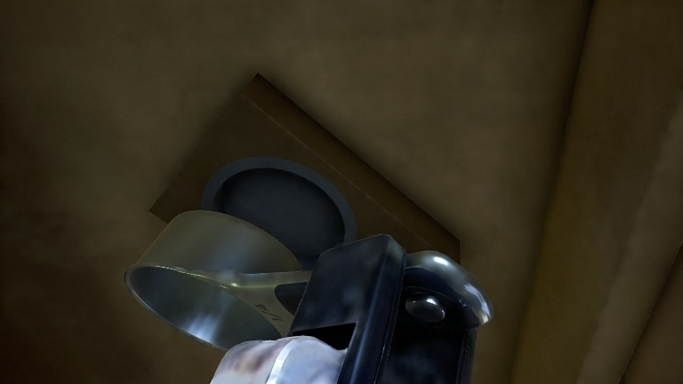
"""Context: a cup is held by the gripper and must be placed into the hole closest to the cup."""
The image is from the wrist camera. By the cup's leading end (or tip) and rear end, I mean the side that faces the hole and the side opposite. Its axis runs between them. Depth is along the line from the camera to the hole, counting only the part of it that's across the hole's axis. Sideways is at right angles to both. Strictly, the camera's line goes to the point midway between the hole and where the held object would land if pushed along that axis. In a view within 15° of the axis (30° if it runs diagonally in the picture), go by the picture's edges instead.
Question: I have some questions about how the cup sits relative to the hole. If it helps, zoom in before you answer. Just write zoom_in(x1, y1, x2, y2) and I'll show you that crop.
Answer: zoom_in(90, 14, 460, 384)
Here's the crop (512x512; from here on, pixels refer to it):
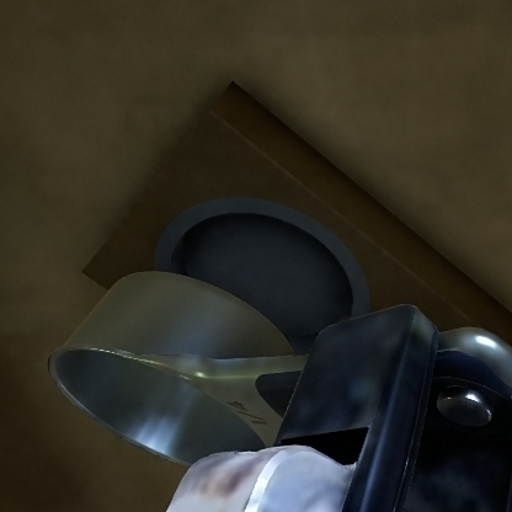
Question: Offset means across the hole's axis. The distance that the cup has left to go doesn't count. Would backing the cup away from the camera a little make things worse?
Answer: No
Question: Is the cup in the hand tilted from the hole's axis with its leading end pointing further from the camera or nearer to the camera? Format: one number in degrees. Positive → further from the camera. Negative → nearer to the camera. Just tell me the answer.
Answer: -15.3
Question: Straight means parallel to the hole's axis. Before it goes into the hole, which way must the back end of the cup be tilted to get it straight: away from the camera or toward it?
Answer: The back end must be tilted 15.3° toward the camera.
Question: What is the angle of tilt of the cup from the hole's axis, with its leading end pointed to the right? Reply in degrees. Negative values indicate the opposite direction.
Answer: 2.6
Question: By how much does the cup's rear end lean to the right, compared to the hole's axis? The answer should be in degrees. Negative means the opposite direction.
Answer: -2.6
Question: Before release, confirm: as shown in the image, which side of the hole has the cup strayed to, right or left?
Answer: Left
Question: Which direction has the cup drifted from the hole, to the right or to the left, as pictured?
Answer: It has drifted to the left.
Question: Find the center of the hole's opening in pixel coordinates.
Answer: [260, 291]
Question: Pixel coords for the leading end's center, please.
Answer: [206, 333]
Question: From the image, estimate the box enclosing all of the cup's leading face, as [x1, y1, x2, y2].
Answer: [115, 267, 300, 389]
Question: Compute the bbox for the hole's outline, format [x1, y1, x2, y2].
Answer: [170, 212, 352, 357]
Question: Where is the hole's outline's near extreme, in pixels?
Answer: [293, 224]
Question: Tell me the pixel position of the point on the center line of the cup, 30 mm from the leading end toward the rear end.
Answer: [151, 435]
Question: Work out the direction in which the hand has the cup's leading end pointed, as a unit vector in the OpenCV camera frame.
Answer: [0.31, -0.73, 0.61]
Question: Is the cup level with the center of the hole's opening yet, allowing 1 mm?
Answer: no
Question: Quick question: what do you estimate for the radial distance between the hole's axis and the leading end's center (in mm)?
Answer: 9.4 mm
